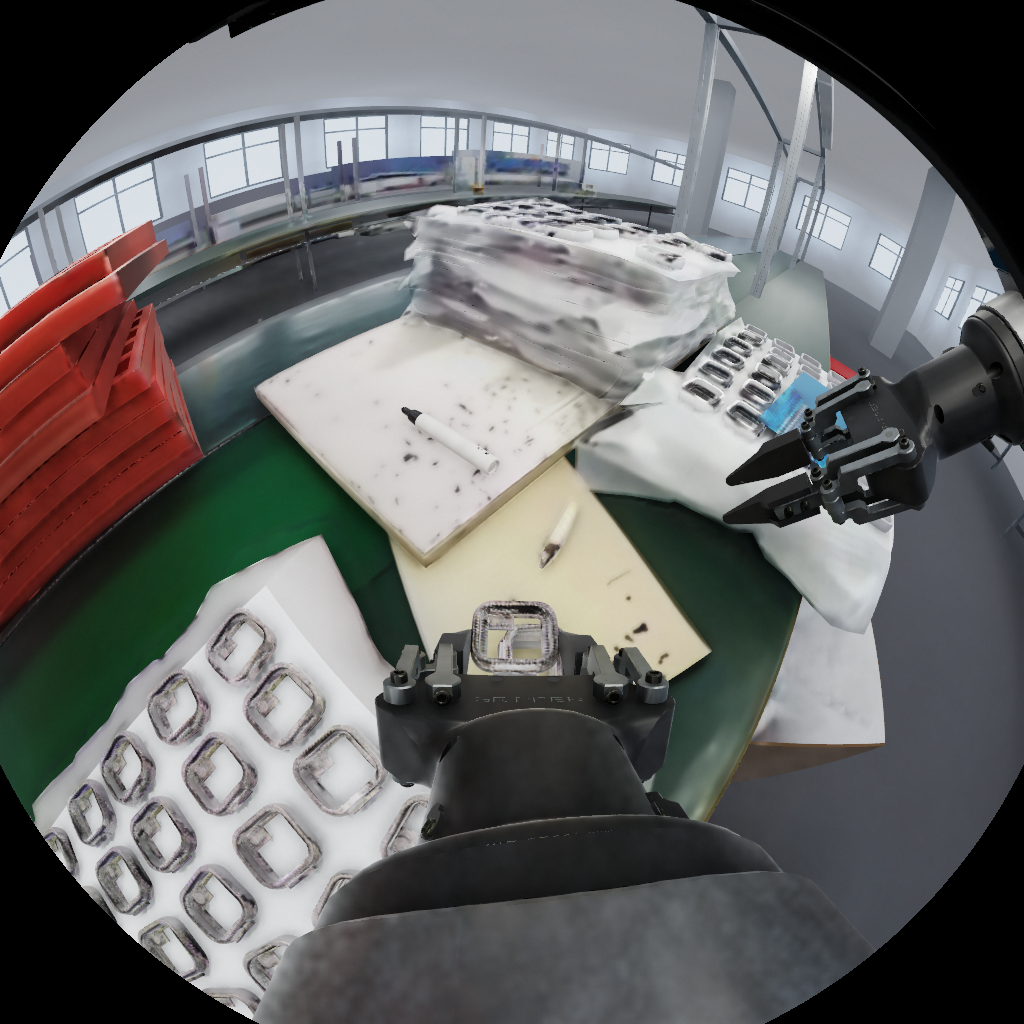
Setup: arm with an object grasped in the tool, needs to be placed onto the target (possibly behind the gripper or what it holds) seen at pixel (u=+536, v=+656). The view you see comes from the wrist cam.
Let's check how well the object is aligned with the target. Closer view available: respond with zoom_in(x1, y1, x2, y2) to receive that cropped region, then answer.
zoom_in(390, 550, 600, 760)
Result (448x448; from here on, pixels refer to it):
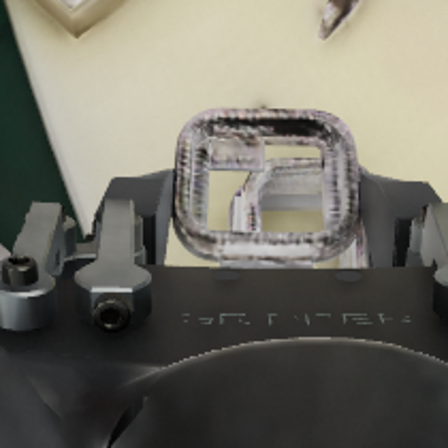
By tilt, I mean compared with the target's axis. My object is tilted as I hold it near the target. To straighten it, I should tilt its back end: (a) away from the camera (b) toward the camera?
b
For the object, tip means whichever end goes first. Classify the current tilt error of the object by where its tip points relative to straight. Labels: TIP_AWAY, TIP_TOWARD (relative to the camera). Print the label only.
TIP_TOWARD
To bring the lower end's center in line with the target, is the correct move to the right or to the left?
right
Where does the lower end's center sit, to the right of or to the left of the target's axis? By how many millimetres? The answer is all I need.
16 mm left
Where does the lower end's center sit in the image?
[265, 192]
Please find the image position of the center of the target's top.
[313, 227]
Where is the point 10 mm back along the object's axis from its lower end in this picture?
[267, 175]
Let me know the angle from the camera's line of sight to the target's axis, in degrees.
20
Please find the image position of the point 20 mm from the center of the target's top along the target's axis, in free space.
[321, 205]
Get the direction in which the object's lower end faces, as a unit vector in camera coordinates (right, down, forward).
[-0.04, 0.71, 0.70]
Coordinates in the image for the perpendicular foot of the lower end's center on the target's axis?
[324, 196]
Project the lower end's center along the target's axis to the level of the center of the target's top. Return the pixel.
[259, 223]
